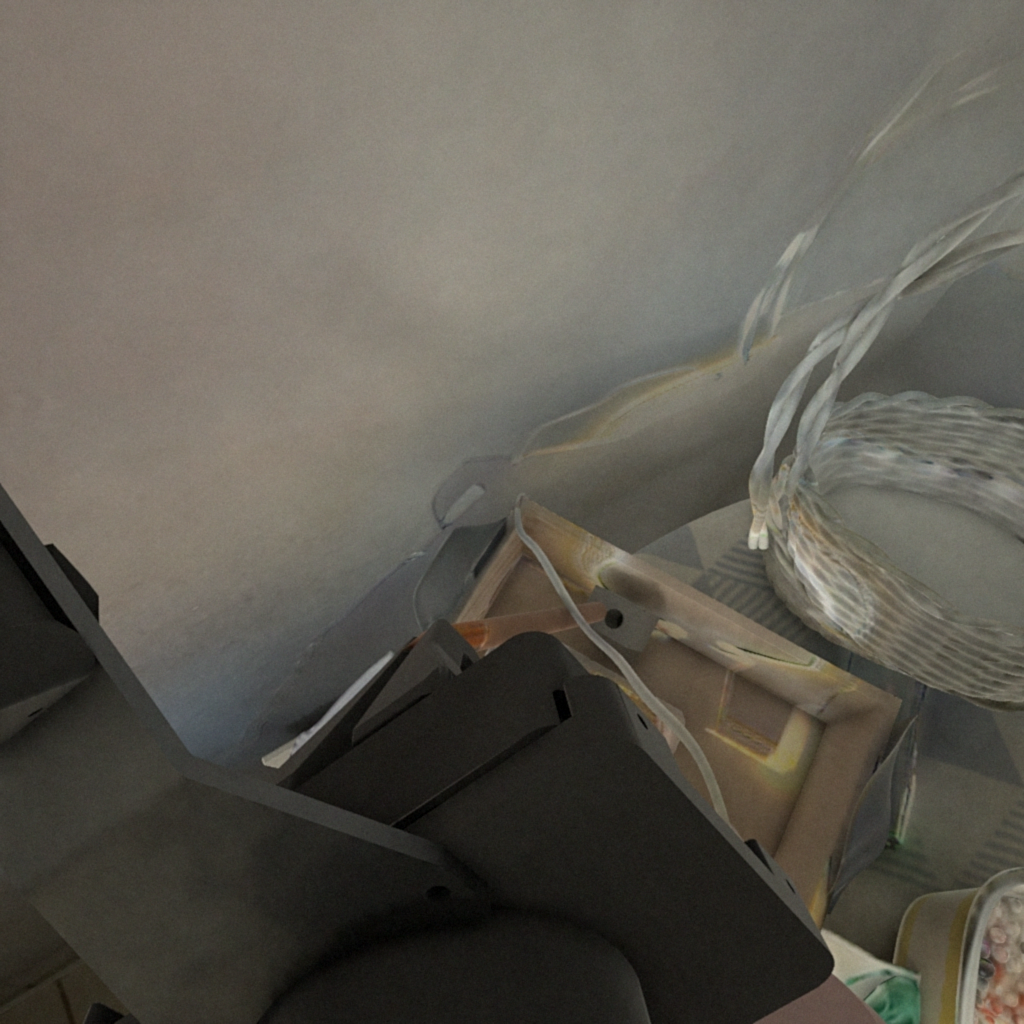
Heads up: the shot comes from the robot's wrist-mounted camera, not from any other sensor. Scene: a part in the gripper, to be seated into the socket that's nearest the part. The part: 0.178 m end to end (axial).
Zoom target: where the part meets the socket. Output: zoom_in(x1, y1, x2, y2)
zoom_in(530, 550, 640, 660)
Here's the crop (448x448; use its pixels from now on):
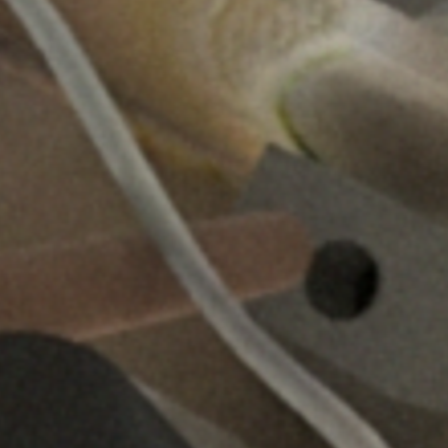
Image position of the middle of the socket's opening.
x=341, y=280
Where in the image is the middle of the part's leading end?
x=274, y=250
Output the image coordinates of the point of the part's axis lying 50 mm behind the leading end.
x=139, y=277
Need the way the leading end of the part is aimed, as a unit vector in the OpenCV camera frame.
[0.39, 0.07, 0.92]
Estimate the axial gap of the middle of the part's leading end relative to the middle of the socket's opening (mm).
30.3 mm
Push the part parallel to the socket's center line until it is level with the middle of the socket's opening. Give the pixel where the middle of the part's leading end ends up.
x=366, y=282
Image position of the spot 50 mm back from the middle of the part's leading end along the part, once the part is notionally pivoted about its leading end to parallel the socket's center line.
x=89, y=185
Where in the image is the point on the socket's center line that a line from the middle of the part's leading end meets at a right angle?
x=248, y=248
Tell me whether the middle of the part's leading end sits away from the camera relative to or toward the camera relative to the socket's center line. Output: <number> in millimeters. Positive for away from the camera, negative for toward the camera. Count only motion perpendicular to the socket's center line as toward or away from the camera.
-3.4
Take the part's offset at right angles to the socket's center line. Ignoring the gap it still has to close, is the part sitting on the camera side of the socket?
Yes
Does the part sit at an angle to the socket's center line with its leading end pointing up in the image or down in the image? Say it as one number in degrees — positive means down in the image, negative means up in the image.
-8
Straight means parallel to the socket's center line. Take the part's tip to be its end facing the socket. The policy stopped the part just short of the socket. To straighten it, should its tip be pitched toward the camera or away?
Its tip should be pitched toward the camera.
